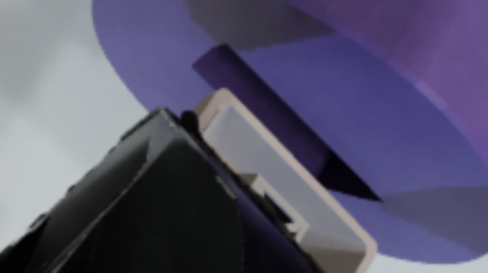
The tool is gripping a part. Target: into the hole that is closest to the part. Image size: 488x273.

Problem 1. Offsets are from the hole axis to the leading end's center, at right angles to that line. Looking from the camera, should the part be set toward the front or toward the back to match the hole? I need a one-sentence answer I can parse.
It should be set toward the back.
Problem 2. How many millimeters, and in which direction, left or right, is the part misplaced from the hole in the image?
2 mm, right
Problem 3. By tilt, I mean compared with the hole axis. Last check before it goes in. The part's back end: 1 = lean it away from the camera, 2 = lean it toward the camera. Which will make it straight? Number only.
1
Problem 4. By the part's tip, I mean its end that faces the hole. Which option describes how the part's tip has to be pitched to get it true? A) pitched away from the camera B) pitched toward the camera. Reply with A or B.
B
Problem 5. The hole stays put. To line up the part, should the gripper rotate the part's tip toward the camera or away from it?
Rotate the tip 3° toward the camera.
